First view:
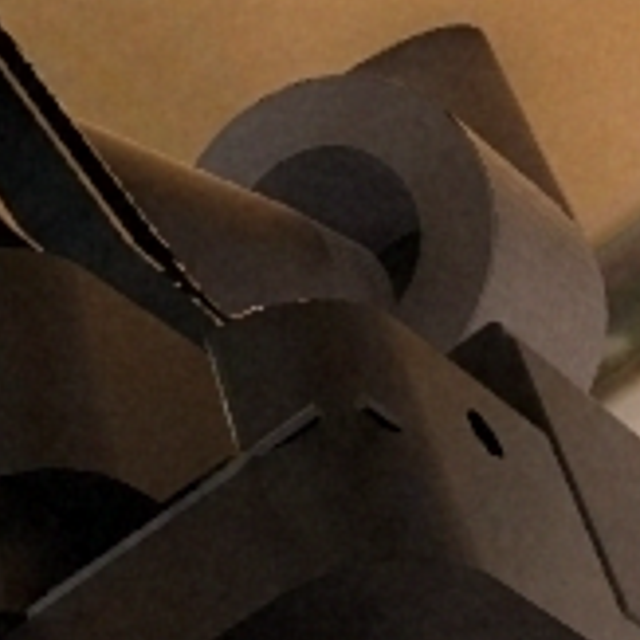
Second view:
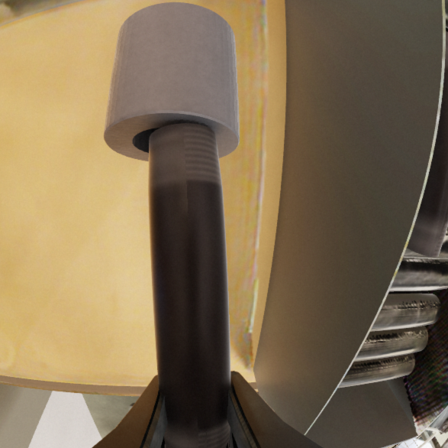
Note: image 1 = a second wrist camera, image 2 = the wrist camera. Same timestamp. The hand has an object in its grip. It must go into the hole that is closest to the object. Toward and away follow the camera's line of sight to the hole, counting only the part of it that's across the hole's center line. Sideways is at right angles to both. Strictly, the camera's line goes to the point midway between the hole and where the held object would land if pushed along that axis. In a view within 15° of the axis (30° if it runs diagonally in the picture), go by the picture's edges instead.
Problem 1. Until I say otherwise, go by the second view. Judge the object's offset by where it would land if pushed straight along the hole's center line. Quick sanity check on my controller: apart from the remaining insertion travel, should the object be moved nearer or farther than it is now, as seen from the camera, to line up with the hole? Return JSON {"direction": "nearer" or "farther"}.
{"direction": "farther"}
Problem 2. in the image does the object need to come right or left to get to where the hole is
left
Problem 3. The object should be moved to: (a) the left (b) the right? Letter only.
a
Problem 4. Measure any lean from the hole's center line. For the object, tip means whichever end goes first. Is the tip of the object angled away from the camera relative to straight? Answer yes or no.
yes
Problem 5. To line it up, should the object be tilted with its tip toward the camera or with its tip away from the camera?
Tilt it 2° with its tip toward the camera.
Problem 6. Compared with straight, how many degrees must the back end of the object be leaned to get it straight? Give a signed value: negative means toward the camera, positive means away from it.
+2°
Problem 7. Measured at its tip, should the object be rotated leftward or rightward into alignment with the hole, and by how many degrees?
Rightward, 4°
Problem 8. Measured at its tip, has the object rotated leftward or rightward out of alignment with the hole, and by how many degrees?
Leftward, 4°
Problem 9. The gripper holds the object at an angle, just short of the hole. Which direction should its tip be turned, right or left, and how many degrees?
Right, 4 degrees
